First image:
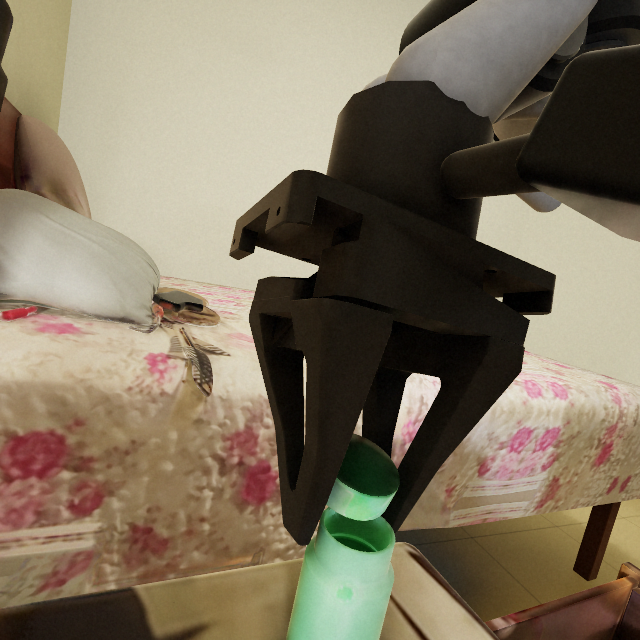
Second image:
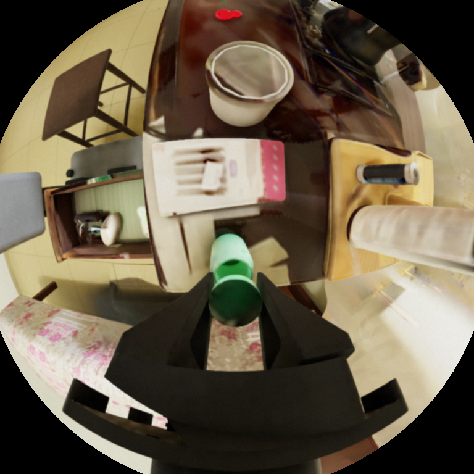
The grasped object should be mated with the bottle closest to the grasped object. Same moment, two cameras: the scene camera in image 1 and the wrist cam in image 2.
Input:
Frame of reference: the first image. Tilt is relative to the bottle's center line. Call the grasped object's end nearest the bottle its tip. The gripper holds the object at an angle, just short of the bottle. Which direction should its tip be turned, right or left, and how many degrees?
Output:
Right, 13 degrees
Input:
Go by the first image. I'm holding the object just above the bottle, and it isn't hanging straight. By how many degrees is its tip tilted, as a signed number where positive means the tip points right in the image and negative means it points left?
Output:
-13°
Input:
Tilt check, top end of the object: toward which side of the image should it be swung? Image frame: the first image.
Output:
Left
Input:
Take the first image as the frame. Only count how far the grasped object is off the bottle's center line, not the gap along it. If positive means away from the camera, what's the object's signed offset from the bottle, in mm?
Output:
+8 mm
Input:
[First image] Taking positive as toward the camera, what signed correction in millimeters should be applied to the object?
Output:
+8 mm
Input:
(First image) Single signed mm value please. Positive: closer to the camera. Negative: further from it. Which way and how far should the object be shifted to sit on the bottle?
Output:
8
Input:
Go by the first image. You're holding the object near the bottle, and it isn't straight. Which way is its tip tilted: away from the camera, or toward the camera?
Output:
away
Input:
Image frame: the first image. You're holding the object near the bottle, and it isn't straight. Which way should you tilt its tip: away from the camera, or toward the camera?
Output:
toward
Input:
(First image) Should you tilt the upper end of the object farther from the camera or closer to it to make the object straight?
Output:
farther
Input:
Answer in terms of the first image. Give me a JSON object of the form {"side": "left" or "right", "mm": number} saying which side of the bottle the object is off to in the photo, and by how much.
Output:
{"side": "left", "mm": 6}
